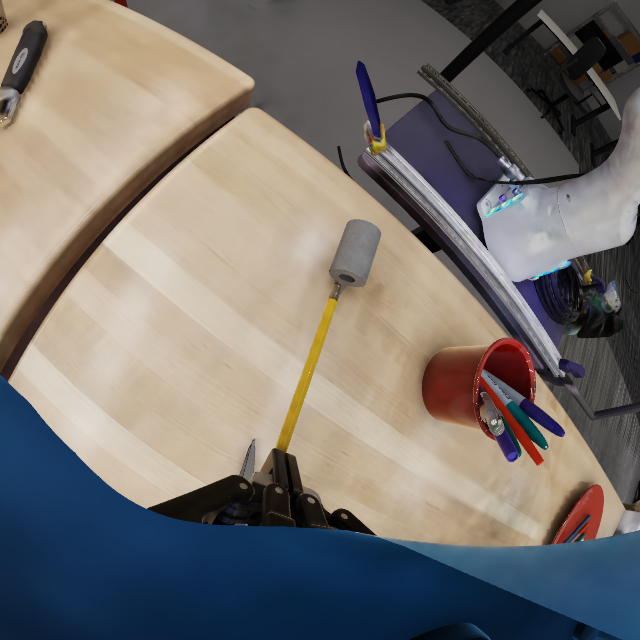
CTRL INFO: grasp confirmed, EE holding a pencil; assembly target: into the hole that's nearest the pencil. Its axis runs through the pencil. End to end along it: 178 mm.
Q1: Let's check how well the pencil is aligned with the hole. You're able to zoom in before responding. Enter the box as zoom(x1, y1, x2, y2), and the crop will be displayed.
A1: zoom(300, 250, 400, 350)
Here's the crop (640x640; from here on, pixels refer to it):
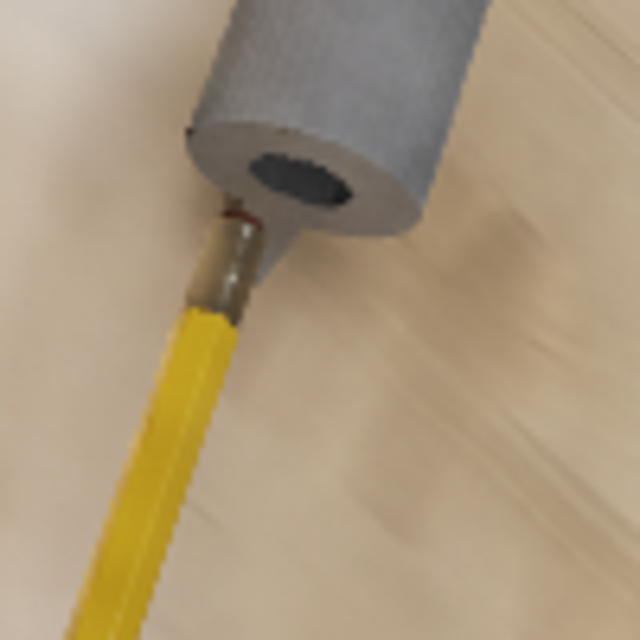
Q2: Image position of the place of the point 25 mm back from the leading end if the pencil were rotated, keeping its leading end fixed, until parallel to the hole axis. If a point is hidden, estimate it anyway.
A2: (173,417)
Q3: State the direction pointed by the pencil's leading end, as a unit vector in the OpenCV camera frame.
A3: [0.30, -0.85, 0.44]
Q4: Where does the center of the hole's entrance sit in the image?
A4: (302,181)
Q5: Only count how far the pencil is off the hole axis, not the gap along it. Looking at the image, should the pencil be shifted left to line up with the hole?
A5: No
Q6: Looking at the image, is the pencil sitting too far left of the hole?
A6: Yes
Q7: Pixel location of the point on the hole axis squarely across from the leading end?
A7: (284,234)
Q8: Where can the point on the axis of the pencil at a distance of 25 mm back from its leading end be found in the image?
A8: (181,401)
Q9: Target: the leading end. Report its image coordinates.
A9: (242,223)
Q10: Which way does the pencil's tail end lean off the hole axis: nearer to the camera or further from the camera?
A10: Nearer
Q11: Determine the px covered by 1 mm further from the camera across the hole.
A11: 3.1
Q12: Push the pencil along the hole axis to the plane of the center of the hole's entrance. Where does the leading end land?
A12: (260,171)
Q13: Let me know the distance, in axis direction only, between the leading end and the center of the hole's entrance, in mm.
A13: 7
